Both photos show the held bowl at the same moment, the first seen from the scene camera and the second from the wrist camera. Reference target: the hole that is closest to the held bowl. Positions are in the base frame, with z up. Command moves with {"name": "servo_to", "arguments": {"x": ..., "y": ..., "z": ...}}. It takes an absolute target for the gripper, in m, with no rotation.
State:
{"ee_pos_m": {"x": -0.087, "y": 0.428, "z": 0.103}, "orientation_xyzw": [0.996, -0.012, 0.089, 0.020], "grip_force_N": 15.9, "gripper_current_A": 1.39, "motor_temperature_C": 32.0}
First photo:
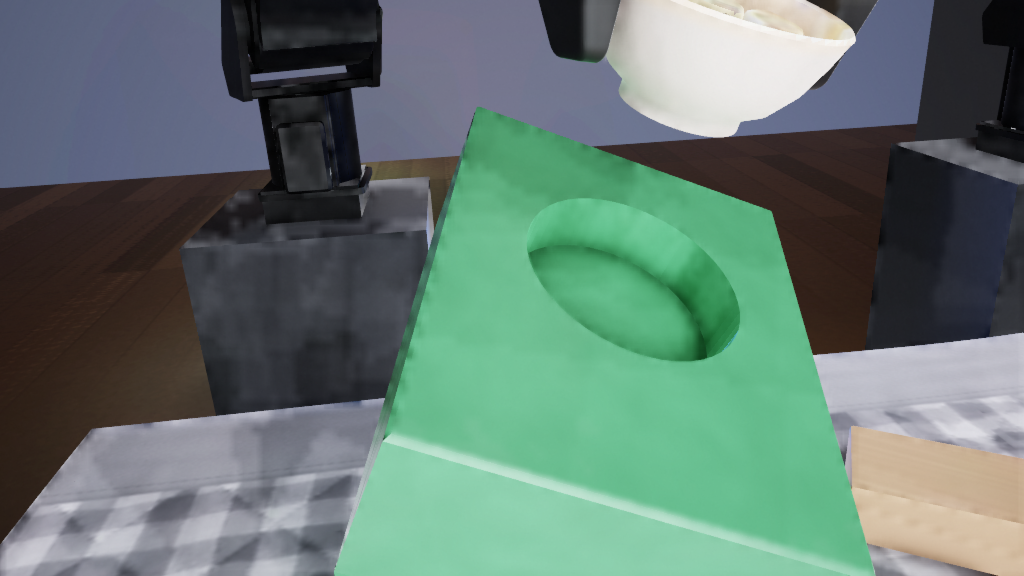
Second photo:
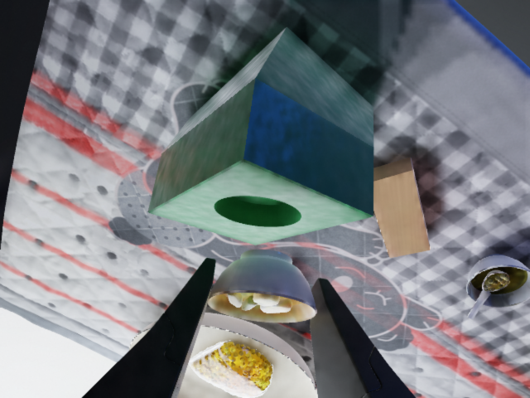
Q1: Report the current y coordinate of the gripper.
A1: 0.428
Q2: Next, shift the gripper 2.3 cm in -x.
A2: {"name": "servo_to", "arguments": {"x": -0.110, "y": 0.428, "z": 0.103}}
